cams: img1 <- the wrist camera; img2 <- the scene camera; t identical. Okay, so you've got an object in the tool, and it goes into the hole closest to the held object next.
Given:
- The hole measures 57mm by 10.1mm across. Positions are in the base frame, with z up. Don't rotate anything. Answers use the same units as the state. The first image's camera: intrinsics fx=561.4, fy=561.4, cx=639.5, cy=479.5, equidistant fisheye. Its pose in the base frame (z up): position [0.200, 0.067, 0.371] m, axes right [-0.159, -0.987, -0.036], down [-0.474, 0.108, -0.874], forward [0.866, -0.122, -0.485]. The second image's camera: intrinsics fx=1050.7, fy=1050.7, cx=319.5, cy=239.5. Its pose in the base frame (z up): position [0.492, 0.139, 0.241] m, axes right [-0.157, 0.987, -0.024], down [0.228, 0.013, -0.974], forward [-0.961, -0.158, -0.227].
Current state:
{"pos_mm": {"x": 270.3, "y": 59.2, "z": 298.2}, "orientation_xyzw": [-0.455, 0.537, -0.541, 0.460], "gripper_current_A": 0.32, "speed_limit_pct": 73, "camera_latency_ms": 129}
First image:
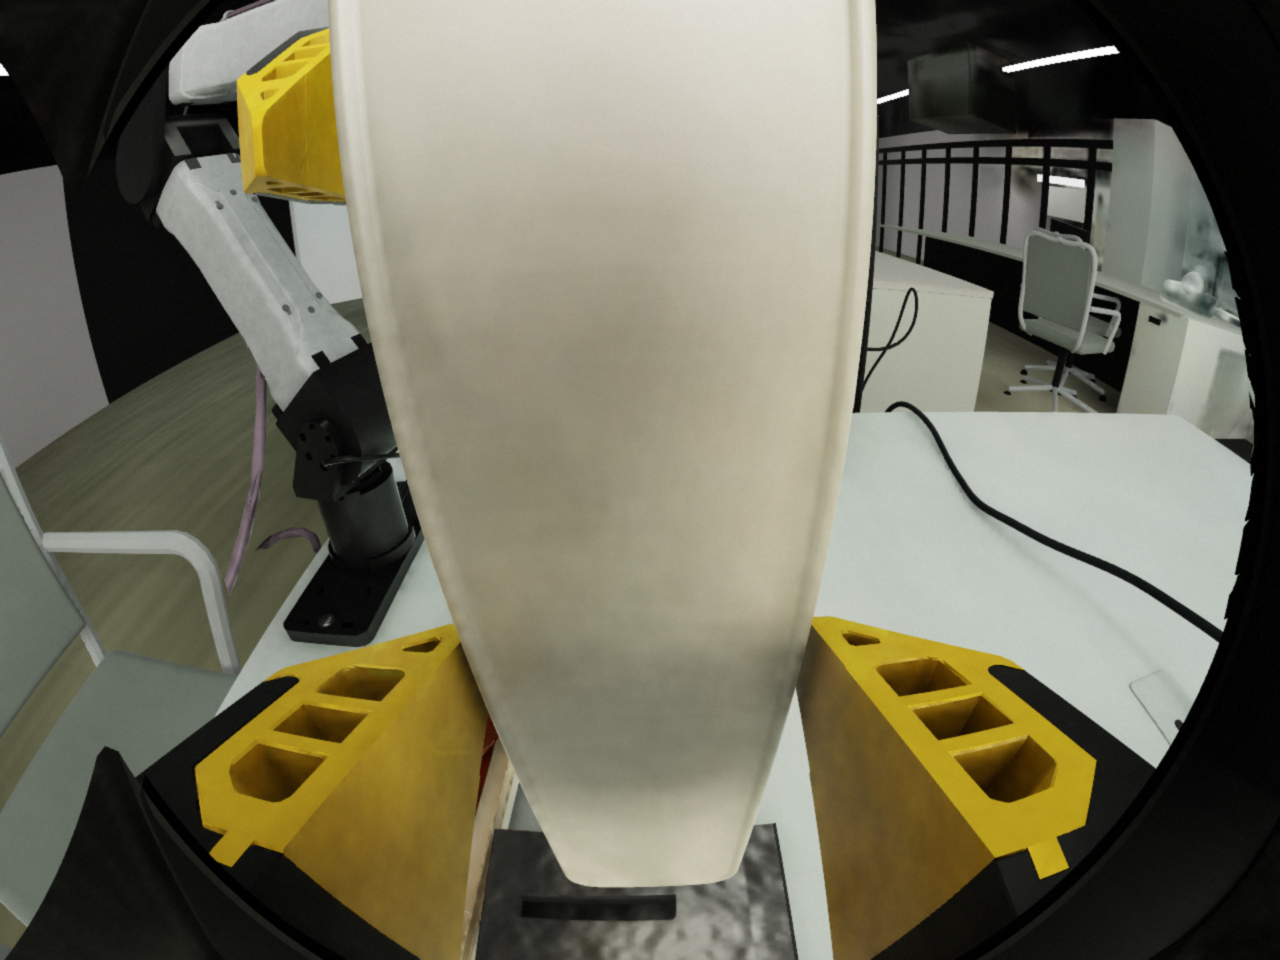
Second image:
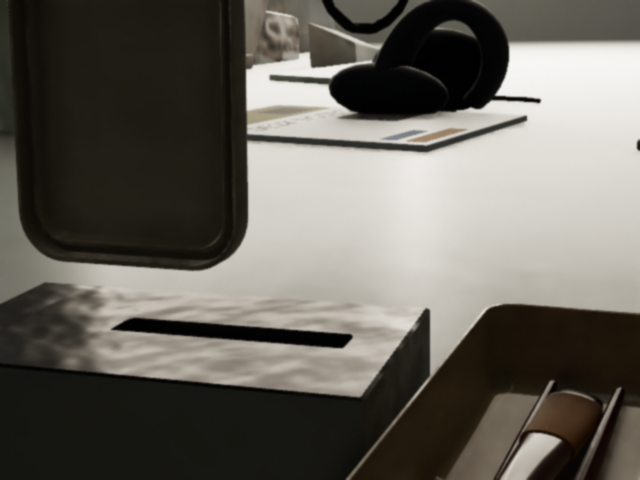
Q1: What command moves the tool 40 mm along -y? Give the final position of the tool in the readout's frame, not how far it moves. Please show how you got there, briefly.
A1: Now at {"x": 270.3, "y": 59.2, "z": 298.2}
Move by {"x": 0.0, "y": -40.0, "z": 0.0}
x: 270.3 + 0.0 = 270.3
y: 59.2 - 40.0 = 19.2
z: 298.2 + 0.0 = 298.2
=> {"x": 270.3, "y": 19.2, "z": 298.2}
